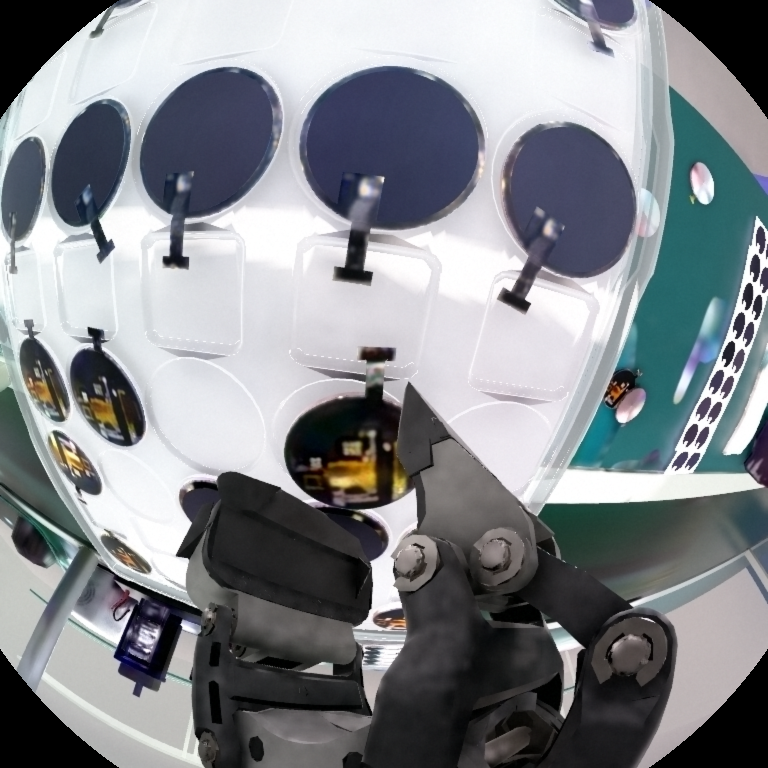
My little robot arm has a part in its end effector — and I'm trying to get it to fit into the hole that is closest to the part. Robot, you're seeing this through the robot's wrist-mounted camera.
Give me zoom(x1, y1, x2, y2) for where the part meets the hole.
zoom(230, 270, 550, 590)
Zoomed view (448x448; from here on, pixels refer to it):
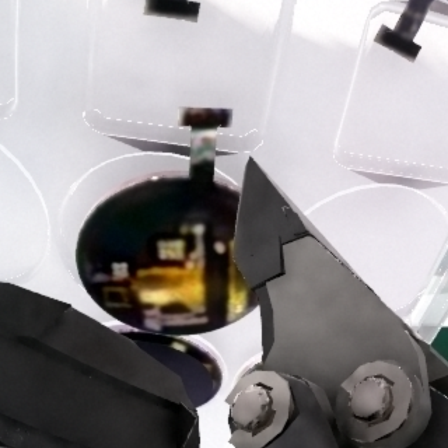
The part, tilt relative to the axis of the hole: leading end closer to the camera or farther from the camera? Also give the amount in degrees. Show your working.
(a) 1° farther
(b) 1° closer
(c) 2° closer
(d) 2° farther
If it were straight, the part would be seen about 40° from end-on
It's seen about 39° from end-on
Its back end leans 40 - 39 = 1° closer to the camera, so its leading end points farther from the camera
Answer: a
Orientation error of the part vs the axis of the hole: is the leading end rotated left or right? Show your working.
Leading end at [178, 259]
10 mm back along its center line: [178, 289]
If it were straight, that would be at [175, 289]
The difference has a component of 3.3 px right
At about 4.84 px/mm, that's 3.3 / 4.84 = 0.7 mm
Its back end leans asin(0.7 / 10) = 4° that way, so its leading end points left
Answer: left
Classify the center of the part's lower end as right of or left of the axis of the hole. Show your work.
Leading end at [178, 259], hole at [158, 249]
Gap along the axis ≈ 3.2 mm
Pushed straight in, it lands at [179, 250]
Its miss has a component of 20.3 px right
Scale that way ≈ 4.34 px/mm
Offset = 20.3 / 4.34 = 4.7 mm
Answer: right
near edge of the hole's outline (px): [170, 155]
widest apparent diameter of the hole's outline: 209 px
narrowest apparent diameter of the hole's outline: 163 px
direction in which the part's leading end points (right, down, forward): [-0.07, -0.44, 0.89]
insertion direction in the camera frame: [0.00, -0.46, 0.89]
